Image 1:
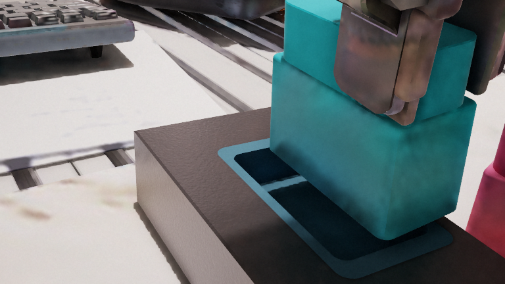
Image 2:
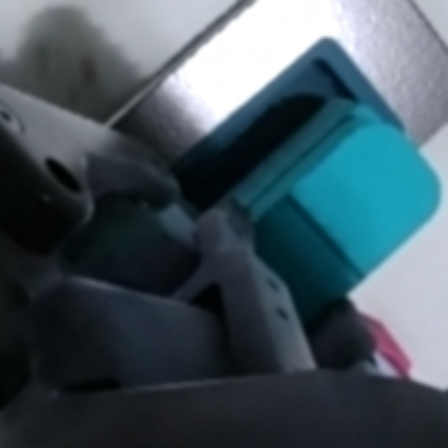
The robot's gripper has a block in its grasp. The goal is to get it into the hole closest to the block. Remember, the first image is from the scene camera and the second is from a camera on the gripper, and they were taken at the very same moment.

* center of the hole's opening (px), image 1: [322, 189]
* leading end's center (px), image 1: [354, 175]
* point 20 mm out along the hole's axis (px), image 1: [329, 137]
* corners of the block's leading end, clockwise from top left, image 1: [265, 146], [334, 125], [461, 208], [383, 244]
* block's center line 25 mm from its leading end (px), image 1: [361, 110]
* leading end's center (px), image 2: [295, 200]
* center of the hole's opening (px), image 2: [274, 166]
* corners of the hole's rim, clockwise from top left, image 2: [154, 194], [319, 52], [389, 139], [230, 276]
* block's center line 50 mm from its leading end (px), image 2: [321, 232]
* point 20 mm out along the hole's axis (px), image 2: [285, 177]
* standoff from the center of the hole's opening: 0.40 cm
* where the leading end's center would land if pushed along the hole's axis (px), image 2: [293, 197]
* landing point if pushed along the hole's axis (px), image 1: [353, 185]
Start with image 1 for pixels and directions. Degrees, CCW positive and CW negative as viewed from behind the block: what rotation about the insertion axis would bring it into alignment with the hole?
-2°
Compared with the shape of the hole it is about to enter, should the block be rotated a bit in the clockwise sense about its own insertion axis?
Yes
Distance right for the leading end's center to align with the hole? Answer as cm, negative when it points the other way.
-1.01
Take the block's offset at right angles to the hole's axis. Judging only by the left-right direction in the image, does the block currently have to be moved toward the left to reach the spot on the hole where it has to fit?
Yes
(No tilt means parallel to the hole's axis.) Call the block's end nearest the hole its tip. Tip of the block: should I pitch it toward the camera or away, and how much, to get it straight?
Toward, 4°
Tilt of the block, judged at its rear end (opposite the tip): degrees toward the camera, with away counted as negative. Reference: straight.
4°
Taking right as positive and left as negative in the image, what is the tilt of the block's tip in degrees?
3°
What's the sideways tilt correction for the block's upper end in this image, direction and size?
Right, 3°
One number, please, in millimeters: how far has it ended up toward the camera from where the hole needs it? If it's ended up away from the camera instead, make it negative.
-6.4 mm
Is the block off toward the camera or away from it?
away
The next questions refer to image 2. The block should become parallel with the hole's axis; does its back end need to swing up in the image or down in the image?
down
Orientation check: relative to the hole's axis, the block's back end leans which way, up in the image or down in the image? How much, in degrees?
up, 3 deg
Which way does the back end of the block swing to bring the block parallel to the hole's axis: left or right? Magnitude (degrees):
right, 3 deg
